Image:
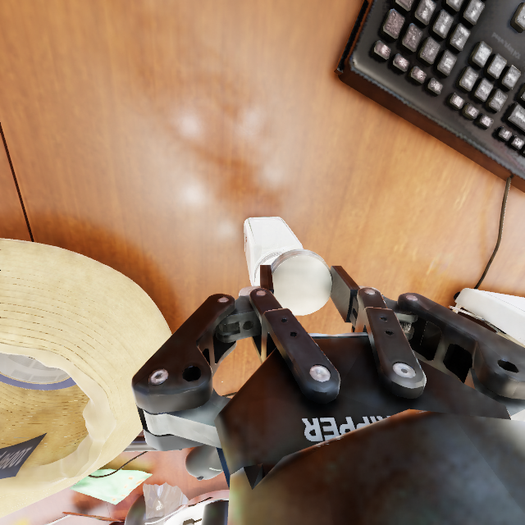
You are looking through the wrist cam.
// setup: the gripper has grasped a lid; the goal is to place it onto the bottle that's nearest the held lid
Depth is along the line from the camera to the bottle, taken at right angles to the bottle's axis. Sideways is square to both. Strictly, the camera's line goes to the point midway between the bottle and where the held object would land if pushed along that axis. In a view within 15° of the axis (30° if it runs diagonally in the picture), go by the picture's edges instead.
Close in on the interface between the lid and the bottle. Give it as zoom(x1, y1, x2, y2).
zoom(240, 170, 400, 330)
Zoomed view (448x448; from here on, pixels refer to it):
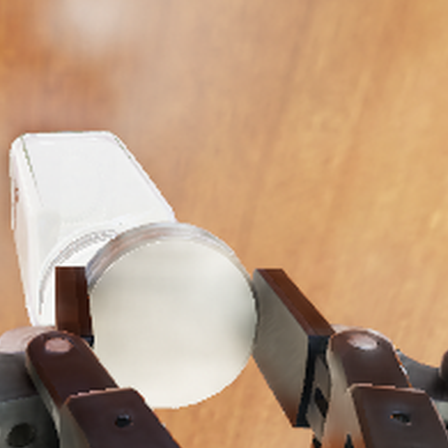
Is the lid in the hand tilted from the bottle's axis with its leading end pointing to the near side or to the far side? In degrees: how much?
Far side, 12°
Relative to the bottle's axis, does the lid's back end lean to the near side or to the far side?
Near side
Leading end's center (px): (161, 309)
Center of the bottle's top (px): (120, 316)
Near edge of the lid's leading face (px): (124, 229)
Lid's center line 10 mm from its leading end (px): (169, 322)
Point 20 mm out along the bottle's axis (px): (138, 358)
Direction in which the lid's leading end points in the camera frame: [-0.04, -0.25, 0.97]
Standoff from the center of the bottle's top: 5 mm
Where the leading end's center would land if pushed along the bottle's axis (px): (155, 298)
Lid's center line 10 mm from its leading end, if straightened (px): (172, 329)
